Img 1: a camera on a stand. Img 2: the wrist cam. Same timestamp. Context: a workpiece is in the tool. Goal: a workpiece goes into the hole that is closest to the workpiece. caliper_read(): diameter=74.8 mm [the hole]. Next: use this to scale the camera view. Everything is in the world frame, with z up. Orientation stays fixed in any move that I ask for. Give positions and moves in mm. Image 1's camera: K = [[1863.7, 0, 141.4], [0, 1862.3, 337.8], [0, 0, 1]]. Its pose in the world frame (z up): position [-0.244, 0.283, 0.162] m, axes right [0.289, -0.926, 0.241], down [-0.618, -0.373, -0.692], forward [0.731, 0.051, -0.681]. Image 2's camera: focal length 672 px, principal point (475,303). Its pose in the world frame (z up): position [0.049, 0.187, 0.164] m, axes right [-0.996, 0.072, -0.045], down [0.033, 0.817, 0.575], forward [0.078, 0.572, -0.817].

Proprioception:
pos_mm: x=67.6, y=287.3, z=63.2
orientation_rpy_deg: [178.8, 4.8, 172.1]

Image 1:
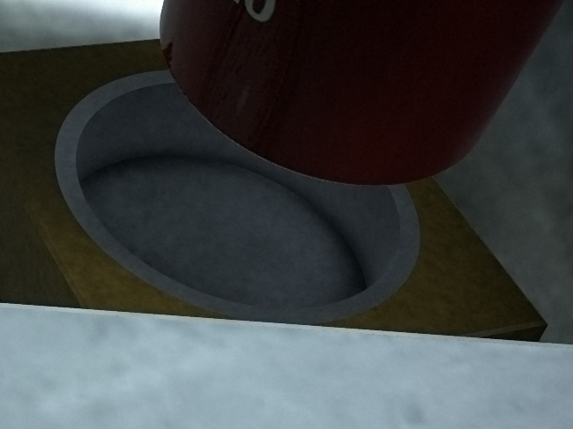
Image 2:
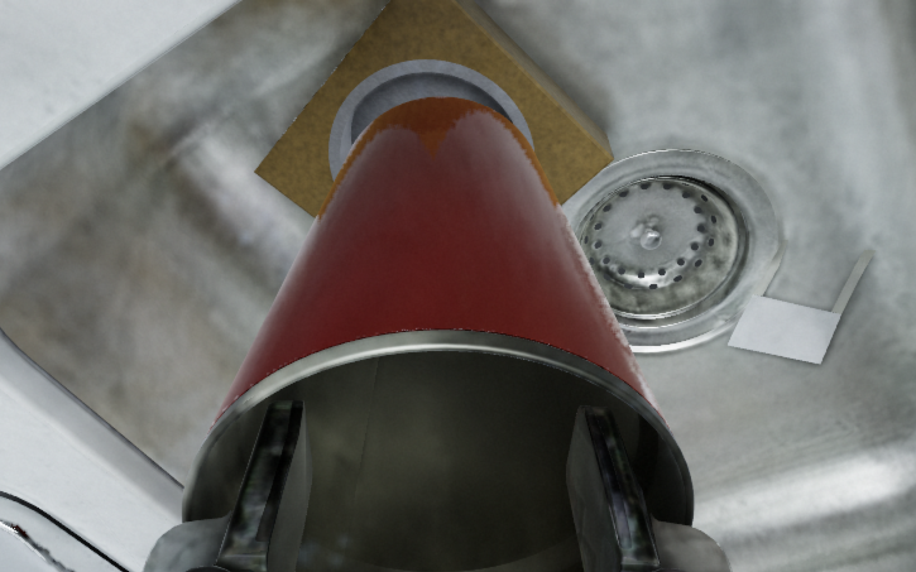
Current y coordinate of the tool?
287.3

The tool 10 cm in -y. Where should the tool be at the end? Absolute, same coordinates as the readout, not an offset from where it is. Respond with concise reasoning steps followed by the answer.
Now at x=67.6, y=287.3, z=63.2
Move by x=0.0, y=-100.0, z=0.0
x: 67.6 + 0.0 = 67.6
y: 287.3 - 100.0 = 187.3
z: 63.2 + 0.0 = 63.2
Answer: x=67.6, y=187.3, z=63.2

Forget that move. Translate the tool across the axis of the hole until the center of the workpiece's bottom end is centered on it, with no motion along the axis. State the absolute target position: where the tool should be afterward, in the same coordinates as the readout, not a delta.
x=76.7, y=295.0, z=63.2
